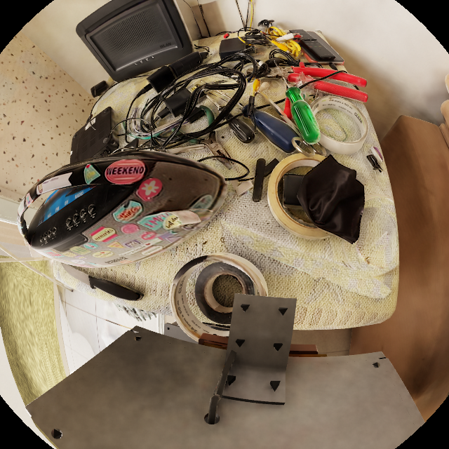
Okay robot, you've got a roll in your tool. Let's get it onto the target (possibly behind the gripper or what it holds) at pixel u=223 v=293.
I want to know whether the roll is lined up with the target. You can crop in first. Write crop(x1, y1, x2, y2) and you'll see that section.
crop(160, 200, 300, 340)
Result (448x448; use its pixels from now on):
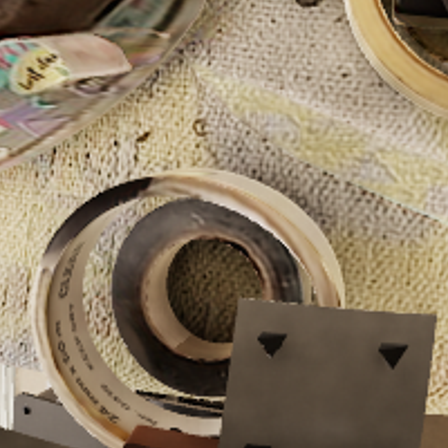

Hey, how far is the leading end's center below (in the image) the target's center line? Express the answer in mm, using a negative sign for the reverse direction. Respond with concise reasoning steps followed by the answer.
Leading end at (199, 305), target at (203, 299)
Gap along the axis ≈ 8.2 mm
Pushed straight on, it lands at (205, 301)
Its miss has a component of 2.4 px down in the image
Scale that way ≈ 2.86 px/mm
Offset = 2.4 / 2.86 = 0.8 mm
Final answer: 0.8

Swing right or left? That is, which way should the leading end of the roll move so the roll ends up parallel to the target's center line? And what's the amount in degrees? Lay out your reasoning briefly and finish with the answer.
Leading end at (199, 305)
20 mm back along its center line: (183, 323)
If it were straight, that would be at (183, 316)
The difference has a component of 0.2 px right
At about 3.28 px/mm, that's 0.2 / 3.28 = 0.1 mm
Its tail end leans asin(0.1 / 20) = 0° that way
Final answer: 0°

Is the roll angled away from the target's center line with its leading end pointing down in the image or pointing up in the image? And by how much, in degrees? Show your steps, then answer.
Leading end at (199, 305)
20 mm back along its center line: (183, 323)
If it were straight, that would be at (183, 316)
The difference has a component of 6.7 px down in the image
At about 3.24 px/mm, that's 6.7 / 3.24 = 2.1 mm
Its tail end leans asin(2.1 / 20) = 6° that way, so its leading end points up in the image
Final answer: up, 6°
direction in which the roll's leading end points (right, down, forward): [0.22, 0.09, 0.97]
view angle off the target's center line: 16°
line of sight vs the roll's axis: 21°
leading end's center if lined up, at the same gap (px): (197, 303)
